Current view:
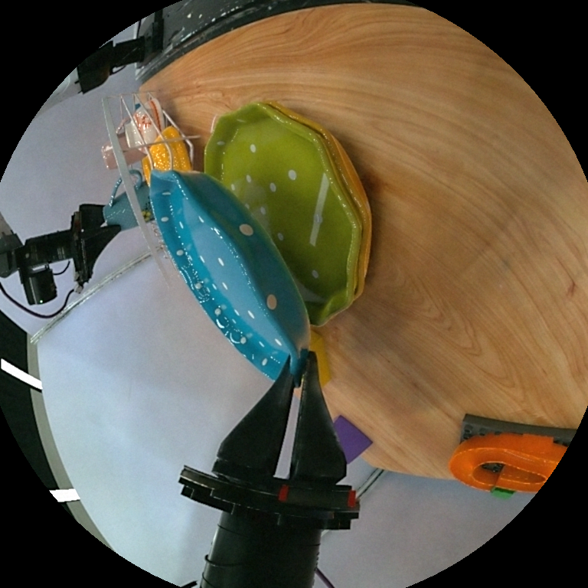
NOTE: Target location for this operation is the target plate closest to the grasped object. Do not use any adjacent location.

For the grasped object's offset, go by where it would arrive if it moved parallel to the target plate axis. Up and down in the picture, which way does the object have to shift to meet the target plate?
Up
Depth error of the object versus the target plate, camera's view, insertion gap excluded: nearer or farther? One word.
farther
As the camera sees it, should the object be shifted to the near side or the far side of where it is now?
the near side
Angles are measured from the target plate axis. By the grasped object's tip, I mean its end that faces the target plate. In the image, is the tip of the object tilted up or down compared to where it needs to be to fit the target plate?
up
